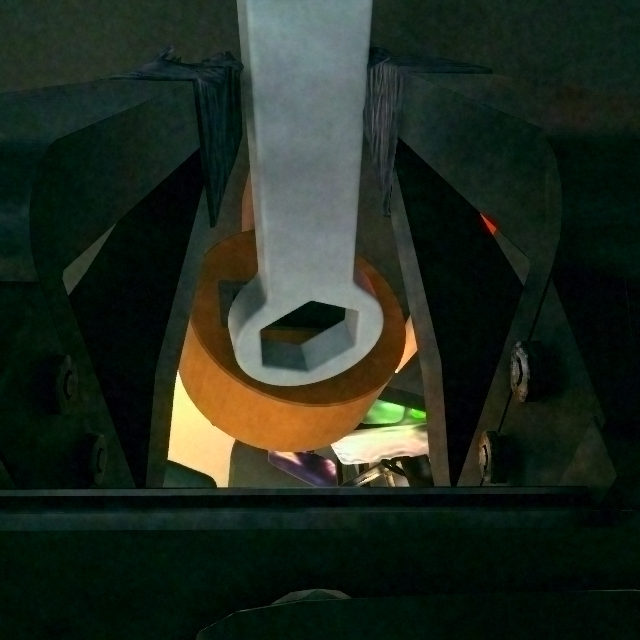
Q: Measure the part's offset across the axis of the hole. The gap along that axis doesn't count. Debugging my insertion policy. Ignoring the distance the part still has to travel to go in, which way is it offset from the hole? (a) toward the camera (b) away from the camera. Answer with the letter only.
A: a
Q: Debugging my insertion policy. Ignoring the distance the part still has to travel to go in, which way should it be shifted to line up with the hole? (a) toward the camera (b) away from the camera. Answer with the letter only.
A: b
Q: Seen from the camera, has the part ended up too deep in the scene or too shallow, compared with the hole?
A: Too shallow
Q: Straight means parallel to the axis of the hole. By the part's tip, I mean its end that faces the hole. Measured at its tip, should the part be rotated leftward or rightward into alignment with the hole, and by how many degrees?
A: Leftward, 15°
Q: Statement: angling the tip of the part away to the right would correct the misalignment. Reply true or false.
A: false
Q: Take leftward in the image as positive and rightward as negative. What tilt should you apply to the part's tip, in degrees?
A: 15°
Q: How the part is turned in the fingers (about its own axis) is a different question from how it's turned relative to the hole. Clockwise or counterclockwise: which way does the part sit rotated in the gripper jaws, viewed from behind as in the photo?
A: Counterclockwise
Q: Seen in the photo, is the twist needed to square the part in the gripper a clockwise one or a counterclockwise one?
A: It's a clockwise twist.
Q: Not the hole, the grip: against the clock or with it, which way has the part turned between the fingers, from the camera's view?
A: against
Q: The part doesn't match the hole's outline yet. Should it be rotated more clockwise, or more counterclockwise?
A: It should be rotated more clockwise.
